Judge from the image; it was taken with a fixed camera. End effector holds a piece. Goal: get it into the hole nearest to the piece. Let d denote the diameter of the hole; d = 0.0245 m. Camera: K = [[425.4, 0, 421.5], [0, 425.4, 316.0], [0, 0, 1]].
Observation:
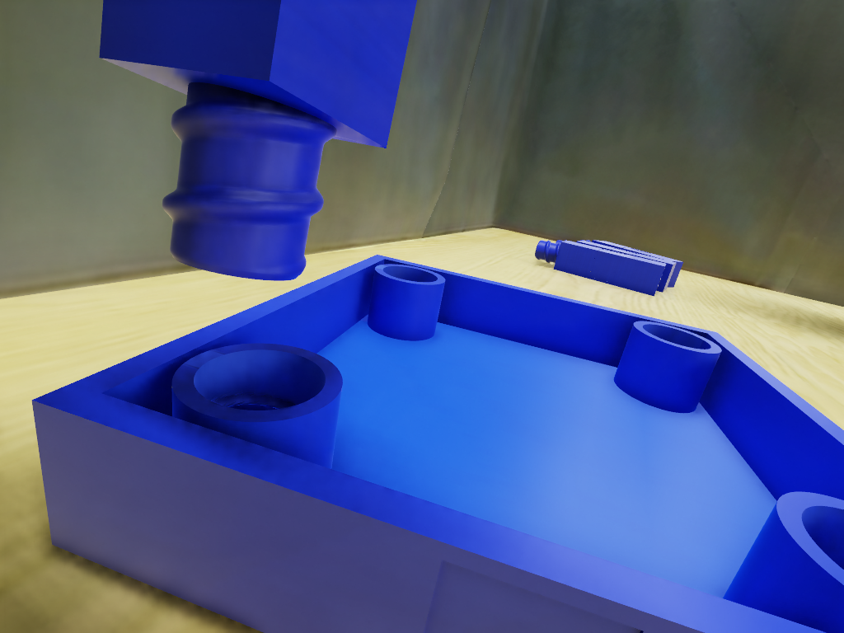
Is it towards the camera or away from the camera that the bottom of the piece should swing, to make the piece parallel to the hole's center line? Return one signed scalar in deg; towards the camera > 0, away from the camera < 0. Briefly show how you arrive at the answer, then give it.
If it were straight, the piece would be seen about 75° from end-on
It's seen about 80° from end-on
Its tail end leans 80 - 75 = 5° away from the camera, so its bottom points towards the camera
Final answer: -5

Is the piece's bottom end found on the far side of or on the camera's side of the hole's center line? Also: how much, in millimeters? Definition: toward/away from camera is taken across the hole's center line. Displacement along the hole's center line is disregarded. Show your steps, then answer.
Bottom at (239, 266), hole at (263, 376)
Gap along the axis ≈ 23.7 mm
Pushed straight in, it lands at (235, 389)
Its miss has a component of 13.1 px towards the camera
Scale that way ≈ 2.6 px/mm
Offset = 13.1 / 2.6 = 5.0 mm
Final answer: Camera's side, 5.0 mm

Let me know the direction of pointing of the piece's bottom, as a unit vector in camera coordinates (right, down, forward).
[-0.23, 0.95, 0.20]

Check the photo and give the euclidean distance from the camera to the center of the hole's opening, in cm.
9.2 cm
